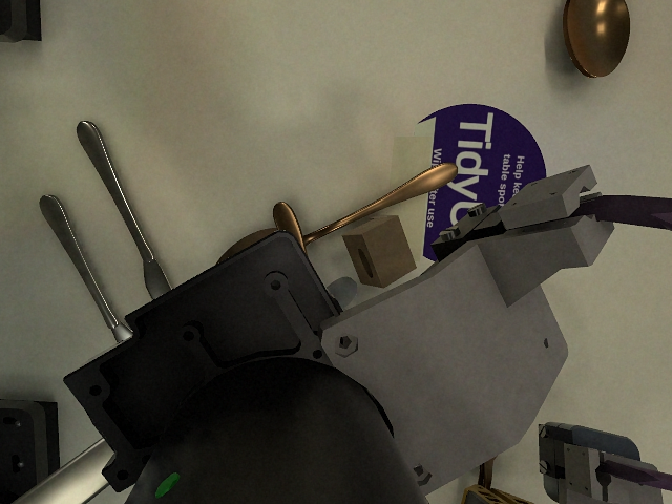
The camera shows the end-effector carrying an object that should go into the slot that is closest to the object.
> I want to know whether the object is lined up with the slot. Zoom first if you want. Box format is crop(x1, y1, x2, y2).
crop(300, 220, 410, 330)
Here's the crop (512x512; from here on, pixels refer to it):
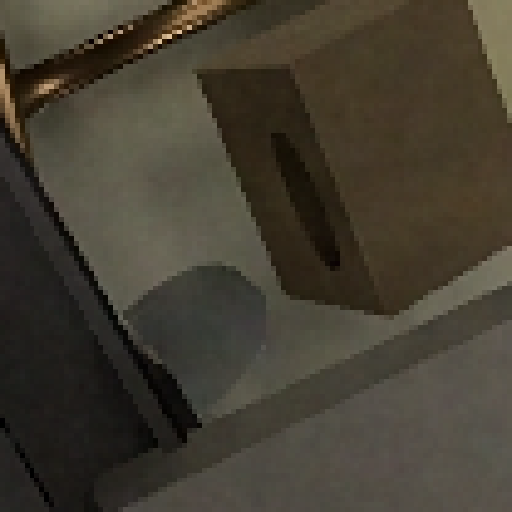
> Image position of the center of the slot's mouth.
[305, 201]
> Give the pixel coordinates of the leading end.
[255, 292]
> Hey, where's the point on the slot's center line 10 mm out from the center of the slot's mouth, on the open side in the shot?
[243, 236]
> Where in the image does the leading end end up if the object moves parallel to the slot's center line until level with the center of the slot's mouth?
[313, 259]
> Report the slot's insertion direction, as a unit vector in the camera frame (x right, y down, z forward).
[0.82, -0.42, 0.40]
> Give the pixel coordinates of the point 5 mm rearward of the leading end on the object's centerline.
[227, 313]
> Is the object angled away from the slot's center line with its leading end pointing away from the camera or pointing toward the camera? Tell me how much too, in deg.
away, 3 deg
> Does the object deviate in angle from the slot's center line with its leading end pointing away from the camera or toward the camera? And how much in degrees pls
away, 3 deg
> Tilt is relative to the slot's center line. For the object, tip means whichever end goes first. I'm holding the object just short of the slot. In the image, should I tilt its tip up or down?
Down
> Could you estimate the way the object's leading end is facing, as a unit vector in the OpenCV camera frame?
[0.75, -0.49, 0.45]
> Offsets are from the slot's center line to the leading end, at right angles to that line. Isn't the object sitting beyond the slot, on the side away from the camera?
Yes
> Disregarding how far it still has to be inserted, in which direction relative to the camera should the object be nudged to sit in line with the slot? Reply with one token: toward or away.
toward
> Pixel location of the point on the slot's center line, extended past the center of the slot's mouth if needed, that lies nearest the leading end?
[246, 234]
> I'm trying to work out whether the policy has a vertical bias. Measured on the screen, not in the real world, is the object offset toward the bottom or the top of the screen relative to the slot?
Bottom
